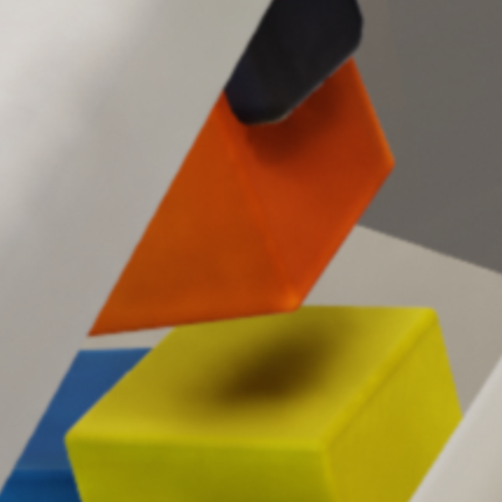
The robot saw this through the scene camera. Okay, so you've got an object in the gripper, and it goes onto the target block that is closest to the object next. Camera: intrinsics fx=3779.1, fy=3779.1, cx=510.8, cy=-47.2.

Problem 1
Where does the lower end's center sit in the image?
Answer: [229, 253]
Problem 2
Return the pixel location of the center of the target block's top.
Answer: [253, 365]
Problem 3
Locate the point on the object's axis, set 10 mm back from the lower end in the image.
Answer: [197, 170]
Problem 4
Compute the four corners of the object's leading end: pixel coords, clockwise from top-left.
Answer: [166, 196], [401, 163], [299, 315], [51, 345]
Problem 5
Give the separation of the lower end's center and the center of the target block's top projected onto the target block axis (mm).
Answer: 13.0 mm
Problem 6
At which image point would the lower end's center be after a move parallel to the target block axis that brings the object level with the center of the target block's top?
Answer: [255, 364]
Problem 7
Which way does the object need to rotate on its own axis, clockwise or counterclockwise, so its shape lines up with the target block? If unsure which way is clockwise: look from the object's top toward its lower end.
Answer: clockwise
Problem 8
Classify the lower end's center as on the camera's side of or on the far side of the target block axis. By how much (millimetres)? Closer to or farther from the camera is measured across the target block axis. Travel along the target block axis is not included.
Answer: far side, 0.1 mm
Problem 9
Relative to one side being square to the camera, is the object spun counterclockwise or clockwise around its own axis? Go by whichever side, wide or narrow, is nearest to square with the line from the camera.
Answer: clockwise
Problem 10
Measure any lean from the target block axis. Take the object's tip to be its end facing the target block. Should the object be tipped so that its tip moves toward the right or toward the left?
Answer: Its tip should move toward the left.
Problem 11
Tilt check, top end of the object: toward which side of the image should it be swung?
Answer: Right
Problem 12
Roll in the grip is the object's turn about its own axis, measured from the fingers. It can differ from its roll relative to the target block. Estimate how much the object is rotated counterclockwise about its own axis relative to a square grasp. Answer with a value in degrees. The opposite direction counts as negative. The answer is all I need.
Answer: +5
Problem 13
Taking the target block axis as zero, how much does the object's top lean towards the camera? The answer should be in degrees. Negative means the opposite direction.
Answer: +1
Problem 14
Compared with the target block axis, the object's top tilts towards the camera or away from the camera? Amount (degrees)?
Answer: towards, 1°
